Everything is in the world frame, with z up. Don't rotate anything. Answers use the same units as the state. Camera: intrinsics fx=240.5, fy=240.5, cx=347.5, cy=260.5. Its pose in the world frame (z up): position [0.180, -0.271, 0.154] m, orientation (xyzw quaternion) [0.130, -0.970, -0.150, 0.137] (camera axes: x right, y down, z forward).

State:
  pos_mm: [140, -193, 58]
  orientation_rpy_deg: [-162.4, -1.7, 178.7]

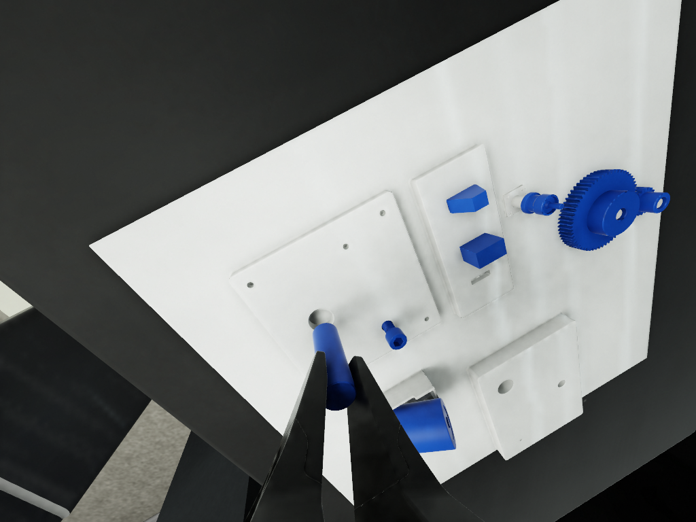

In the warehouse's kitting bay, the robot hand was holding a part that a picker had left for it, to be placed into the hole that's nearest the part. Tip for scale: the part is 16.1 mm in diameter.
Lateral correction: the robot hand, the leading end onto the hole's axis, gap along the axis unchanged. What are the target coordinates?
[141, -195, 58]
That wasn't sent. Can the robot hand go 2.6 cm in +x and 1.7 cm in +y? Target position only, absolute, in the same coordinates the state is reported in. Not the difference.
[166, -176, 58]
